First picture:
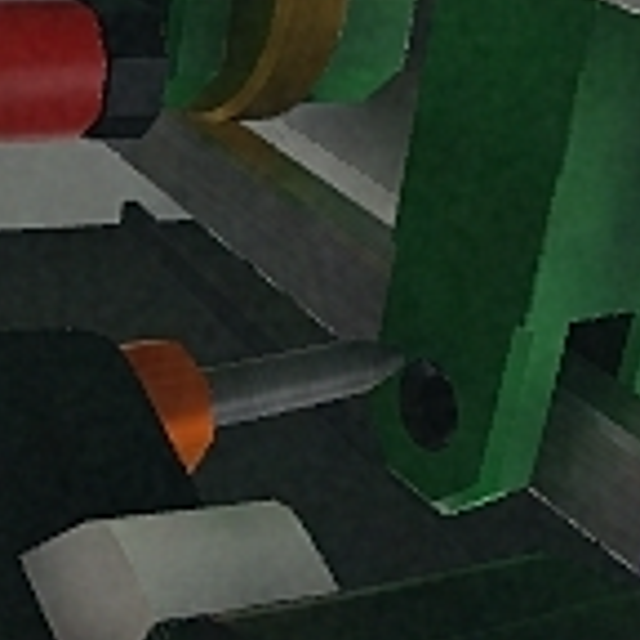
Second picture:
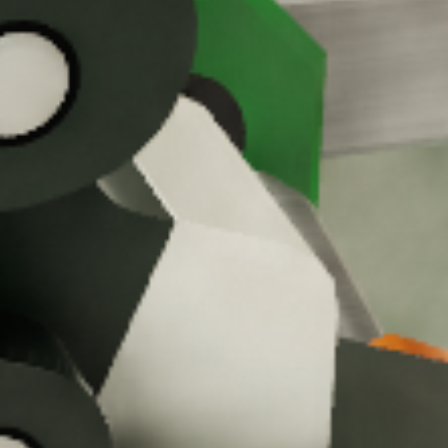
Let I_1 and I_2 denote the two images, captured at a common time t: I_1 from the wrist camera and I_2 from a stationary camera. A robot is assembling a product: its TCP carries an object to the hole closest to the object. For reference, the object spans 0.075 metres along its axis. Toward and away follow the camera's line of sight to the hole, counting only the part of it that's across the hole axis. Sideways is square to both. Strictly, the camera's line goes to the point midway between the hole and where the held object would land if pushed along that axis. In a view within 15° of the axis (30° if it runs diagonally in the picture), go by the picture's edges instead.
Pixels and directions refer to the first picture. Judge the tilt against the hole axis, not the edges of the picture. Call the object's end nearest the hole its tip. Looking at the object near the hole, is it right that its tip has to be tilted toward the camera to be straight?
Yes

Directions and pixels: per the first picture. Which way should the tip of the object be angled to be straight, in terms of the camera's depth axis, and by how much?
Toward the camera, 9.3°

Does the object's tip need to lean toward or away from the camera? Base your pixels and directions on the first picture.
It needs to lean toward the camera.

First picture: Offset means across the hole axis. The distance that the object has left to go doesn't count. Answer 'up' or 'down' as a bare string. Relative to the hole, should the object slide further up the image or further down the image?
down

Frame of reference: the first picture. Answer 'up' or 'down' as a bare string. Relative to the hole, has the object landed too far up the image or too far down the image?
up

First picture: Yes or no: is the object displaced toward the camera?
No

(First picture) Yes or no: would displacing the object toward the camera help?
Yes

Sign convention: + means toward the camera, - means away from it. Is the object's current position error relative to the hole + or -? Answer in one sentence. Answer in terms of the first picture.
The error is -.

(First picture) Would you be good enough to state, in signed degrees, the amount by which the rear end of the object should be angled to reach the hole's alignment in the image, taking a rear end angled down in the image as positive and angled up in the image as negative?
-2.2°
